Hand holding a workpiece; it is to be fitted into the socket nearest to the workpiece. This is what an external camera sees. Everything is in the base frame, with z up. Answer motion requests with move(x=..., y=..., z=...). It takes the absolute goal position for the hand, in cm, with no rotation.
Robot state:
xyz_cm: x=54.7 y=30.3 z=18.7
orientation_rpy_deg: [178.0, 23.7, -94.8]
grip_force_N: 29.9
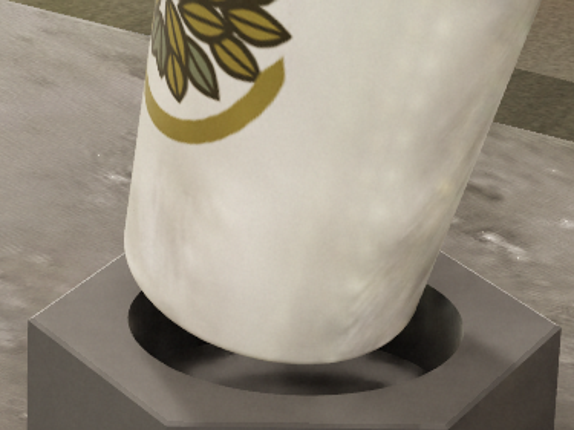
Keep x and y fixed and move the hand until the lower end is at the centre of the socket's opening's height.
move(x=54.7, y=30.3, z=17.6)
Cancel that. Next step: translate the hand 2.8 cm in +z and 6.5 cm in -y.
move(x=54.7, y=23.8, z=21.5)
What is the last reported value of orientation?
[178.0, 23.7, -94.8]
